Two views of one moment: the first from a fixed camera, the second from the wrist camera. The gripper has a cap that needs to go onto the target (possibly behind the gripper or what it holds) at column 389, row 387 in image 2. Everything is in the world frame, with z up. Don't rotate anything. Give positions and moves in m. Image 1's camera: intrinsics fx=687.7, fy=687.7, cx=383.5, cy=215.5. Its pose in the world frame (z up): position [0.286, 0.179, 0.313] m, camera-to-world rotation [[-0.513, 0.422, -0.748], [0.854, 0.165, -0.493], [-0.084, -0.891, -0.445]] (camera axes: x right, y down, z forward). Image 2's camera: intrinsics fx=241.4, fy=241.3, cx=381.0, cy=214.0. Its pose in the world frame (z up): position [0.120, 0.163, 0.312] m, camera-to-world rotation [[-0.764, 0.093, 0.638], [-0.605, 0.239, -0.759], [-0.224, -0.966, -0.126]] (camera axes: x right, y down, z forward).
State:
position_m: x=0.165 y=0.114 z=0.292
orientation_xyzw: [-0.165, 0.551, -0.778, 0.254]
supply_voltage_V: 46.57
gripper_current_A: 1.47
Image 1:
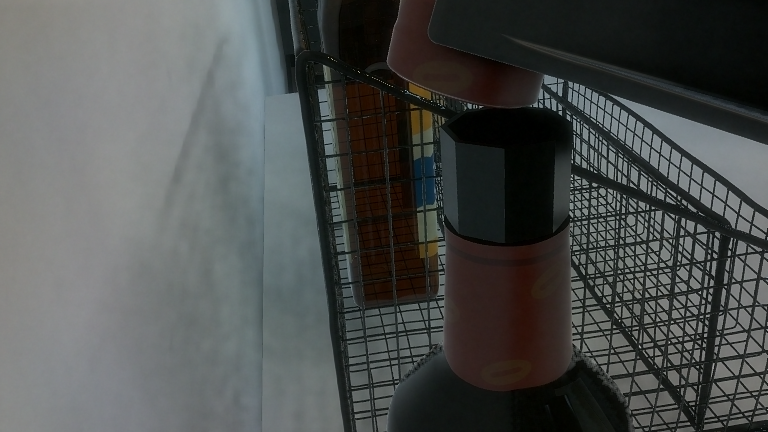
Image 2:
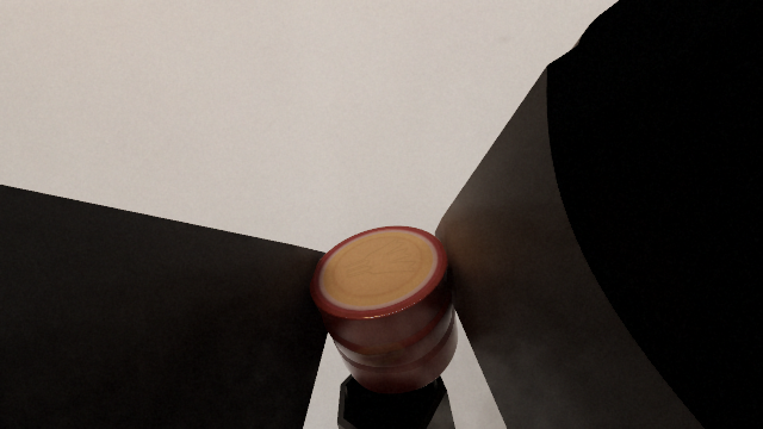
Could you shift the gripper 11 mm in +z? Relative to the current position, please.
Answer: x=0.000 y=0.000 z=0.011

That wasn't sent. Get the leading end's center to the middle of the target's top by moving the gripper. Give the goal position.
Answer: x=0.163 y=0.123 z=0.284

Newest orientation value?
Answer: [-0.165, 0.551, -0.778, 0.254]
